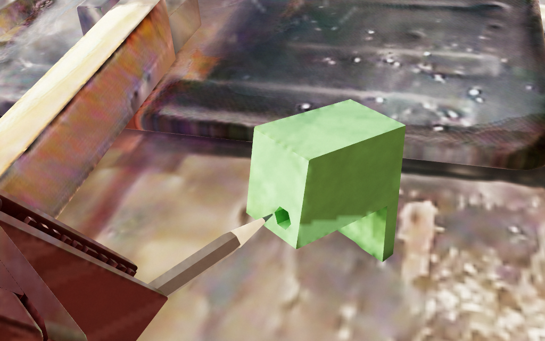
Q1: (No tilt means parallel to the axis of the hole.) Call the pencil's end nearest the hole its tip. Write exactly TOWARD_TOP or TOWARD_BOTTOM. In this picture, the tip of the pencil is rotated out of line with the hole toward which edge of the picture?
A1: TOWARD_TOP
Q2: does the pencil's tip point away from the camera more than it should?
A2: no
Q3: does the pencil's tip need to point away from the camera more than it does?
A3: yes
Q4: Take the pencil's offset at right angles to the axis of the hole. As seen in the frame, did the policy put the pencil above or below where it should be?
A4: Above
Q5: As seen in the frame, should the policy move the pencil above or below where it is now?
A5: Below
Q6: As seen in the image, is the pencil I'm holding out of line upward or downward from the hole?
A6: upward
